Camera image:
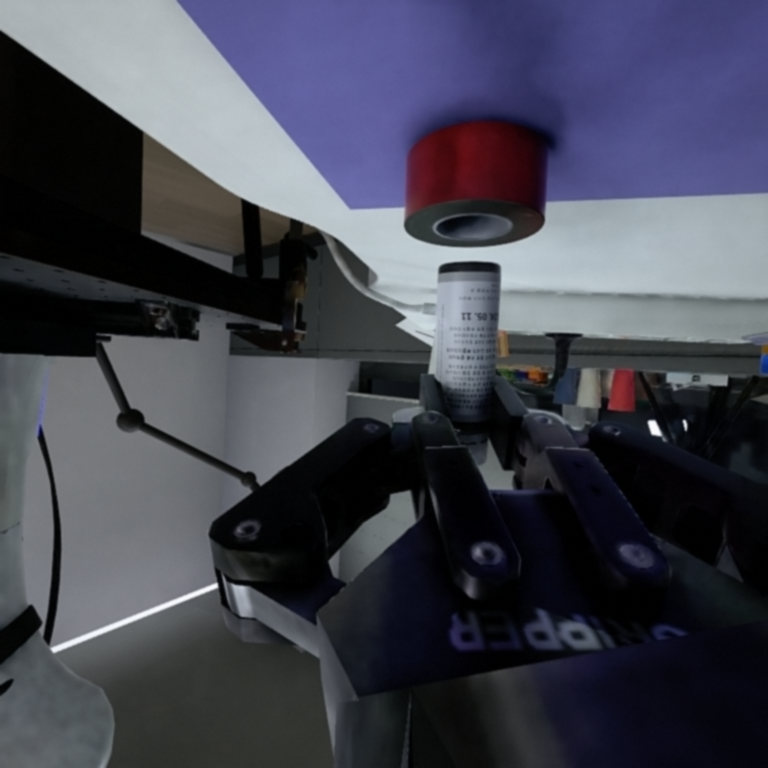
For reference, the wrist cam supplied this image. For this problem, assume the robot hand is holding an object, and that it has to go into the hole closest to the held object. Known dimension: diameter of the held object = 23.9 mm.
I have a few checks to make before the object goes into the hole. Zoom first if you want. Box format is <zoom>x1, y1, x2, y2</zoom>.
<zoom>350, 160, 700, 510</zoom>
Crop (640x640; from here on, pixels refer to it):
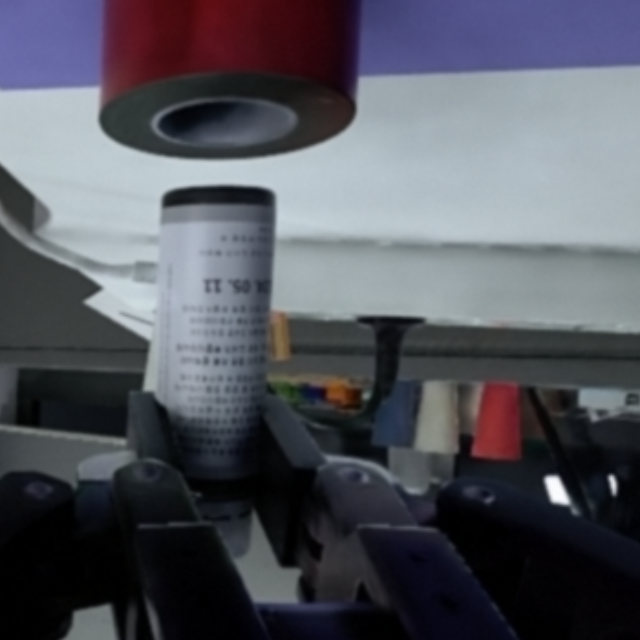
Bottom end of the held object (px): (218, 190)
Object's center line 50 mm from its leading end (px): (207, 425)
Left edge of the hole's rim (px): (158, 126)
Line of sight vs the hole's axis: 72°
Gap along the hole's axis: 1.35 cm
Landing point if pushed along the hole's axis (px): (222, 125)
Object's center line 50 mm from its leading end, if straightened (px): (204, 429)
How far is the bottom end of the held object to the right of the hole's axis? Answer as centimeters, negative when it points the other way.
-0.01
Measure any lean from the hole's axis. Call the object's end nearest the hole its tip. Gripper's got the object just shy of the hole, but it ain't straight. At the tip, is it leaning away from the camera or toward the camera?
Toward
